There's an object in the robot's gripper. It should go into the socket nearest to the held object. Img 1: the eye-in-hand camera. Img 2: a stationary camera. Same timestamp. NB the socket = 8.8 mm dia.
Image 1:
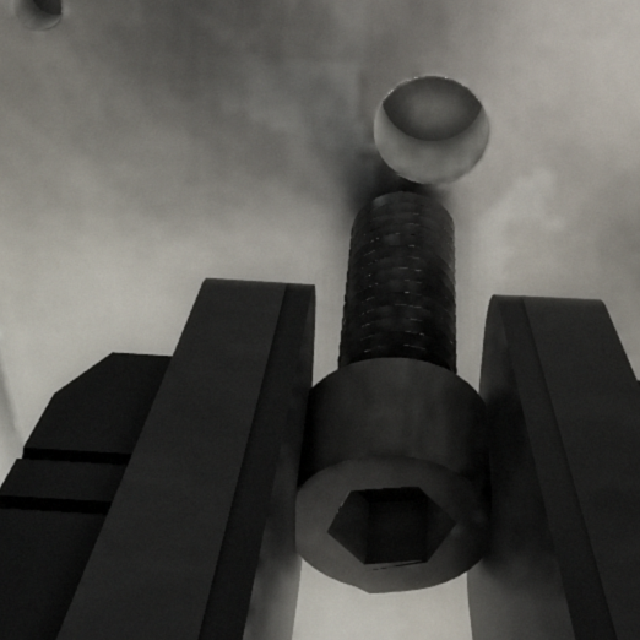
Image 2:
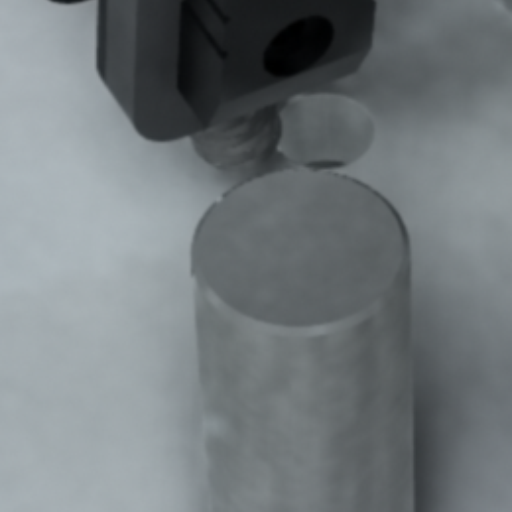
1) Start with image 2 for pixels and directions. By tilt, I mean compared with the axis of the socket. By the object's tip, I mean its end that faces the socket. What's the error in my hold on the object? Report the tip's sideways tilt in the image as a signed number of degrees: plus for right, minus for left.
10°
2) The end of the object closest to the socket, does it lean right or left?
It leans right.
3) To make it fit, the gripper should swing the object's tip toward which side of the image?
Left
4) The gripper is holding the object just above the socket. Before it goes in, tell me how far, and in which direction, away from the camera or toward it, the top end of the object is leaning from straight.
7 degrees, toward the camera
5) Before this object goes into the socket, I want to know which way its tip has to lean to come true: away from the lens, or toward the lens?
Toward the lens
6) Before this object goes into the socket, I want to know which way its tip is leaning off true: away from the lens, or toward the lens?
Away from the lens
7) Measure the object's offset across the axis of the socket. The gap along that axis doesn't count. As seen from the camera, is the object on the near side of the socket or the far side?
near
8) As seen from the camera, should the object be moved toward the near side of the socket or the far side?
far
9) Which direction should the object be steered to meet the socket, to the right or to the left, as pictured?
It should be steered to the right.
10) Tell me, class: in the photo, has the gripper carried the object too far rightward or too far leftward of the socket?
It has carried it too far leftward.
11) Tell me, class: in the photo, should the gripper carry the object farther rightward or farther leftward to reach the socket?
It should carry it farther rightward.
